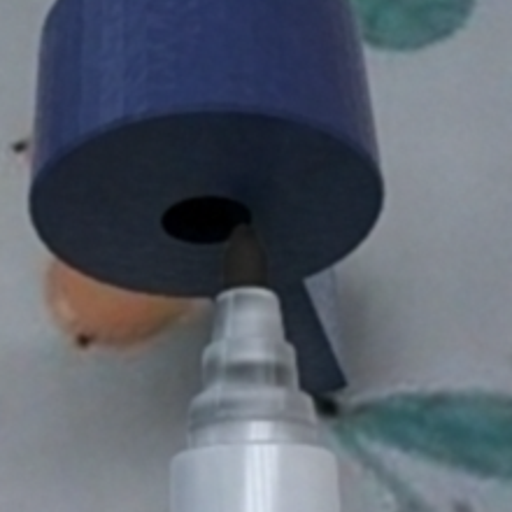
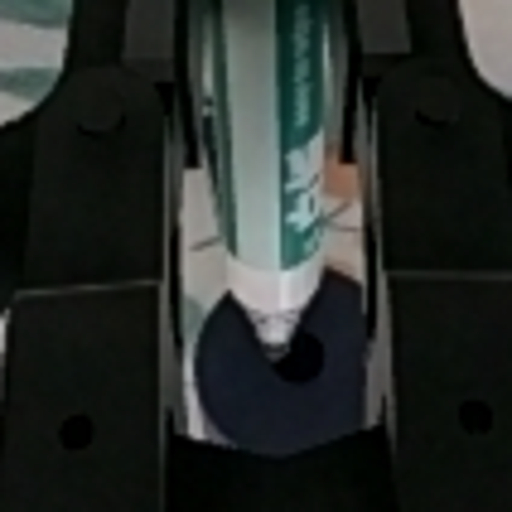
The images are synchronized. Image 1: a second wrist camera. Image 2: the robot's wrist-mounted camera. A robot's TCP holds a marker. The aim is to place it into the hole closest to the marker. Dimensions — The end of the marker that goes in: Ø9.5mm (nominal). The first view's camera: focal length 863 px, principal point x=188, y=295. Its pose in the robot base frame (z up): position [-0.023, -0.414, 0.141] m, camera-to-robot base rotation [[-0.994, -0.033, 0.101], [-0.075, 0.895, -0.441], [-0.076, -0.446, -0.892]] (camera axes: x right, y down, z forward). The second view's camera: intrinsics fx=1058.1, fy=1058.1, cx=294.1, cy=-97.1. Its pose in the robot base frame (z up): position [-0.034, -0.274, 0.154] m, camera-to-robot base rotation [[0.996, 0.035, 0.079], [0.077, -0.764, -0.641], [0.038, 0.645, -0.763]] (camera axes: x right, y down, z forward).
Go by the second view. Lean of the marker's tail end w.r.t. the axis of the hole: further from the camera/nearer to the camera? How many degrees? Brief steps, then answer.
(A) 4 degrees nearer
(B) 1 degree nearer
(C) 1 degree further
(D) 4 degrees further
Leading end at x=276, y=353
50 mm back along its center line: x=270, y=177
If it were straight, that would be at x=264, y=195
The difference has a component of 17.8 px further from the camera
At about 5.46 px/mm, that's 17.8 / 5.46 = 3.3 mm
Its tail end leans asin(3.3 / 50) = 4° that way, so its leading end points nearer to the camera
=> D
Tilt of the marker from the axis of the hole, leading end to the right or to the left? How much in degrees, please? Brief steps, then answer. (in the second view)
Leading end at x=276, y=353
50 mm back along its center line: x=270, y=177
If it were straight, that would be at x=264, y=195
The difference has a component of 7.3 px to the right
At about 6.44 px/mm, that's 7.3 / 6.44 = 1.1 mm
Its tail end leans asin(1.1 / 50) = 1° that way, so its leading end points to the left
=> 1 degree left
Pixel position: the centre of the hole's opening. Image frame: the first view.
x=206, y=221
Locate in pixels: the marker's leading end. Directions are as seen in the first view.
x=243, y=228
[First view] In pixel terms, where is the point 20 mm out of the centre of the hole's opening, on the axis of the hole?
x=213, y=391
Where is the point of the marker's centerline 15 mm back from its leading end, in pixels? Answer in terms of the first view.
x=248, y=356
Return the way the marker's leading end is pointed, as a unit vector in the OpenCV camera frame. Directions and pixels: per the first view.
[-0.01, -0.92, 0.39]
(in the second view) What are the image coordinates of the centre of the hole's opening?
x=298, y=356
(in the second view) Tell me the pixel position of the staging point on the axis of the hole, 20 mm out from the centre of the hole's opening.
x=295, y=300
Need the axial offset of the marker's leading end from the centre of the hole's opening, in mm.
1.0
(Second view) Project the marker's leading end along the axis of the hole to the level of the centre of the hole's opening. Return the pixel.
x=276, y=356
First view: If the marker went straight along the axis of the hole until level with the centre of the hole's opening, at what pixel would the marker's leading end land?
x=243, y=220
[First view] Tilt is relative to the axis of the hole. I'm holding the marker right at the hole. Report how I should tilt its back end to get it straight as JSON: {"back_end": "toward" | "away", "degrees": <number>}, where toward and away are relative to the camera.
{"back_end": "toward", "degrees": 4}
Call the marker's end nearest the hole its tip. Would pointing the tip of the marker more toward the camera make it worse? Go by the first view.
Yes
